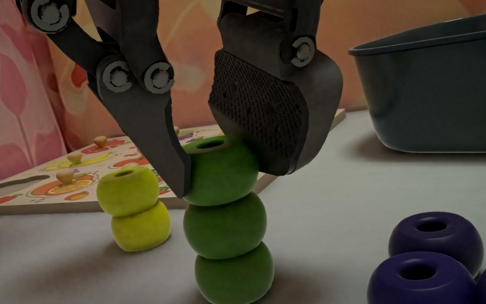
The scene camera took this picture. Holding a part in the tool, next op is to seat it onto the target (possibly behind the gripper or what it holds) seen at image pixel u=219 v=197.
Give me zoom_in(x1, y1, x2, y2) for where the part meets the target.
zoom_in(170, 120, 300, 250)
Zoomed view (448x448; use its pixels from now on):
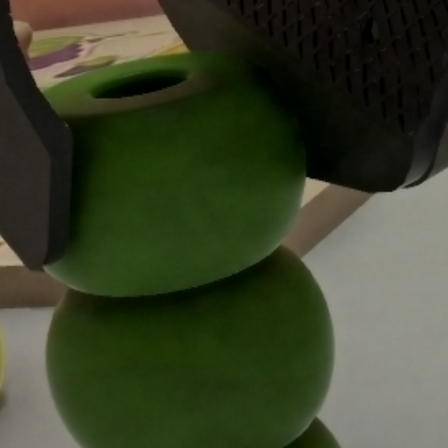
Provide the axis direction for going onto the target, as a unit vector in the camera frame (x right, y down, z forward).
[0.21, 0.95, 0.22]
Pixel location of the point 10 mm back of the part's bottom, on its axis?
(155, 164)
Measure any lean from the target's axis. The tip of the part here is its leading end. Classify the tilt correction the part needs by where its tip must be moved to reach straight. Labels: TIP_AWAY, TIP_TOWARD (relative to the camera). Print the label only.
TIP_TOWARD
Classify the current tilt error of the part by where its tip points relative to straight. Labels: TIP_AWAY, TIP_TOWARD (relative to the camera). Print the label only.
TIP_AWAY
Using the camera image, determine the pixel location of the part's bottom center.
(174, 255)
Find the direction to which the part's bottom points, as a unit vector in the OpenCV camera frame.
[0.18, 0.95, 0.25]
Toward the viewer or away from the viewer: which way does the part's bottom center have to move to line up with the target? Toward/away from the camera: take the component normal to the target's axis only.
away
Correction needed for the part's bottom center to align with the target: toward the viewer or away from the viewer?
away
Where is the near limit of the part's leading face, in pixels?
(183, 296)
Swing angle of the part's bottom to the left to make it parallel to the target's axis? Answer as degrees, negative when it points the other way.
-1.5
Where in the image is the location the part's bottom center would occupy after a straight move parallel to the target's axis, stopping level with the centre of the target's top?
(177, 272)
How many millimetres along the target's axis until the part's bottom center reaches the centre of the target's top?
2 mm
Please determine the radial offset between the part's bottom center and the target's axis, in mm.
2
